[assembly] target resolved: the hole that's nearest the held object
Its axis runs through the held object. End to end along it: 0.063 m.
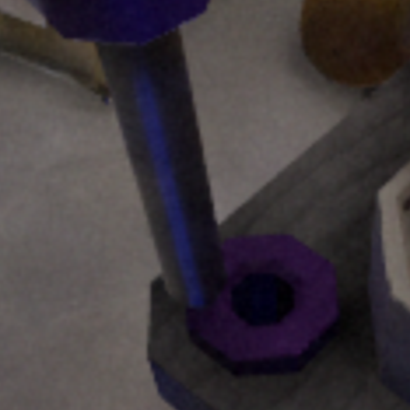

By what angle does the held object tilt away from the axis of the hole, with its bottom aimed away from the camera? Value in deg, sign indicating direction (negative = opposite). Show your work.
If it were straight, the held object would be seen about 36° from end-on
It's seen about 36° from end-on
Its back end leans 36 - 36 = 0°
Final answer: 0

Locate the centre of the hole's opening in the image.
[262, 293]

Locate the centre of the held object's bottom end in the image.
[200, 297]

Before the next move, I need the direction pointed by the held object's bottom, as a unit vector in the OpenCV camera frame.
[0.02, 0.50, 0.86]

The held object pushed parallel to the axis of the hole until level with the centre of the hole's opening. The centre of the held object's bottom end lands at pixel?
[201, 303]

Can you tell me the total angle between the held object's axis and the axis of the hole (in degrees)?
1
